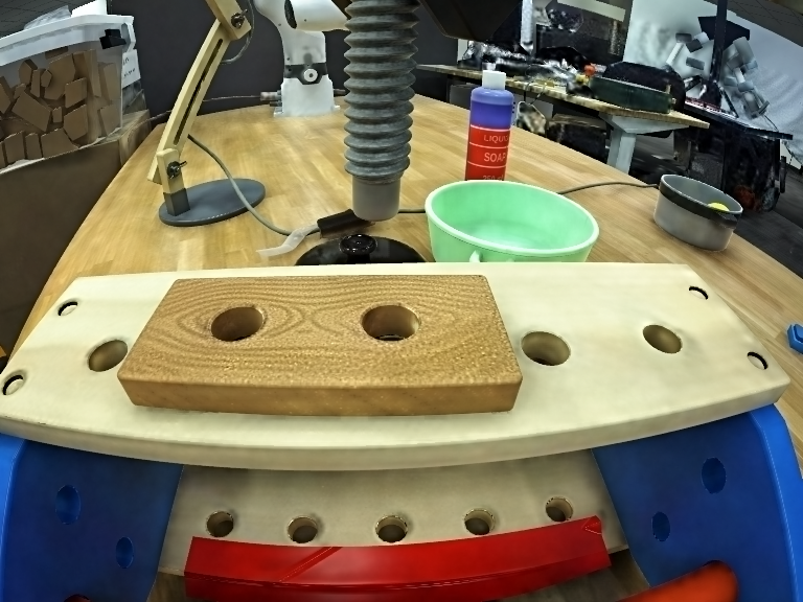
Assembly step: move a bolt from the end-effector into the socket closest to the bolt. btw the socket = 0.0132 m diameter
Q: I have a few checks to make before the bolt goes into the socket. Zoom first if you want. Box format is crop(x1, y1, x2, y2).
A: crop(170, 10, 620, 460)
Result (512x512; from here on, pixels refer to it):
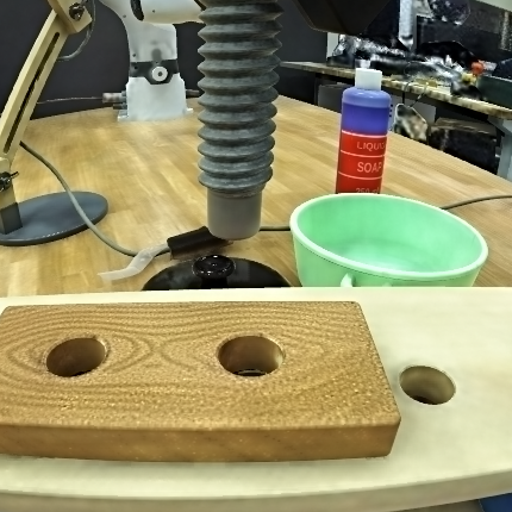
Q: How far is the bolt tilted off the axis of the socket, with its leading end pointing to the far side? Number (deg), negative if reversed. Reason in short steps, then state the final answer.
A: If it were straight, the bolt would be seen about 66° from end-on
It's seen about 62° from end-on
Its top leans 66 - 62 = 4° to the near side, so its leading end points to the far side
Answer: 4
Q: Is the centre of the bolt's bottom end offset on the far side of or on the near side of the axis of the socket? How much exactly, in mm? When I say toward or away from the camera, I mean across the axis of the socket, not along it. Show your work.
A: Leading end at [233, 229], socket at [250, 353]
Gap along the axis ≈ 28.6 mm
Pushed straight in, it lands at [236, 366]
Its miss has a component of 12.8 px to the near side
Scale that way ≈ 3.23 px/mm
Offset = 12.8 / 3.23 = 4.0 mm
Answer: 4.0 mm to the near side
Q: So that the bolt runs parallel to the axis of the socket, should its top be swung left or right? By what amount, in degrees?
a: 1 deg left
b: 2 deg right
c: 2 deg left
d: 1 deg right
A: c
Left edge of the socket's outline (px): [217, 353]
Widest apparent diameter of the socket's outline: 66 px
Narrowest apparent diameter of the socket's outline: 41 px
